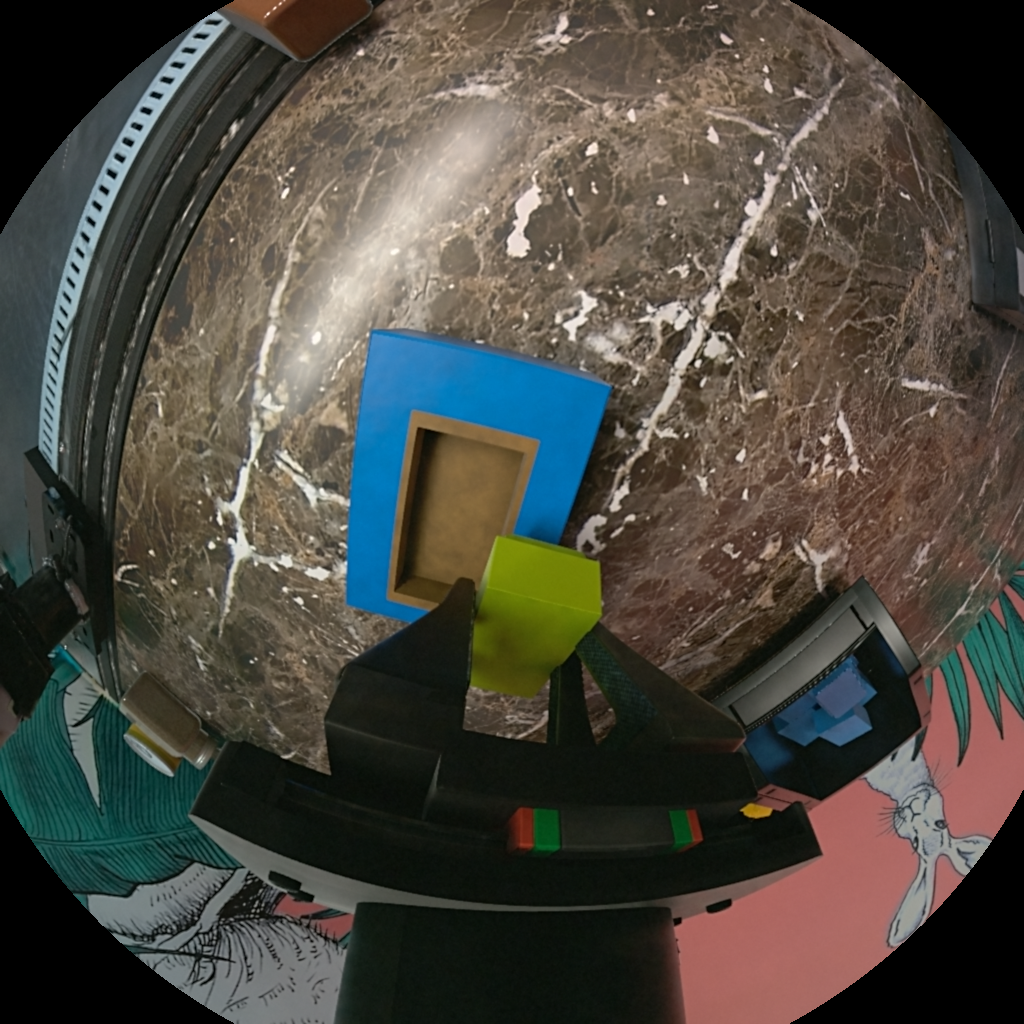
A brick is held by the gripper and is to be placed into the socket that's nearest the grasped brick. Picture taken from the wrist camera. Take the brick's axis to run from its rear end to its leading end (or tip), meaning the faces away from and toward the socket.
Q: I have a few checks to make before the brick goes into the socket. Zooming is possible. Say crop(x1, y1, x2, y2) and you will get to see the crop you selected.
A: crop(320, 230, 830, 740)
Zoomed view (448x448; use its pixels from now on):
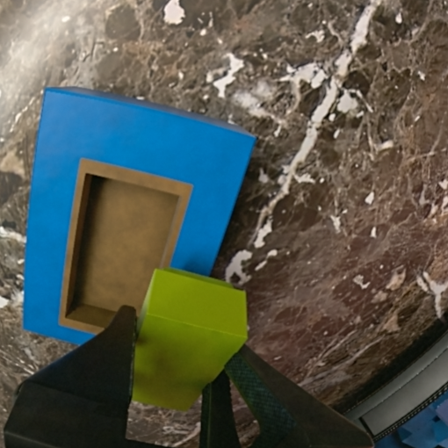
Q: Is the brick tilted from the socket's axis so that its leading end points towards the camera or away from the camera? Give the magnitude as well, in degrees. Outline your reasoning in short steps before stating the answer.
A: If it were straight, the brick would be seen about 38° from end-on
It's seen about 53° from end-on
Its rear end leans 53 - 38 = 15° away from the camera, so its leading end points towards the camera
So: Towards, 15°
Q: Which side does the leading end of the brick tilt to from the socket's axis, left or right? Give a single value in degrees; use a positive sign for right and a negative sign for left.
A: 2
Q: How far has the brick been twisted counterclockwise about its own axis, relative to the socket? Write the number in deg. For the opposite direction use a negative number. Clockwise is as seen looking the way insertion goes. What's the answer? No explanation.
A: -2
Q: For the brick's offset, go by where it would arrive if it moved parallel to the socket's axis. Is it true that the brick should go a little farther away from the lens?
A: No
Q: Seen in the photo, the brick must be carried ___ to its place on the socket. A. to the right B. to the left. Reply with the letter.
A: B
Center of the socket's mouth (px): [115, 264]
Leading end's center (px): [177, 322]
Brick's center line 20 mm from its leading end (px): [171, 365]
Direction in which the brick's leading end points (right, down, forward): [0.11, -0.65, 0.75]
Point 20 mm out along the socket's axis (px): [106, 291]
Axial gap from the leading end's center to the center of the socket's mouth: 10.4 mm
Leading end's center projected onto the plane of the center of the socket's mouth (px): [177, 307]
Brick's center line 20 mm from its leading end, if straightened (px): [176, 356]
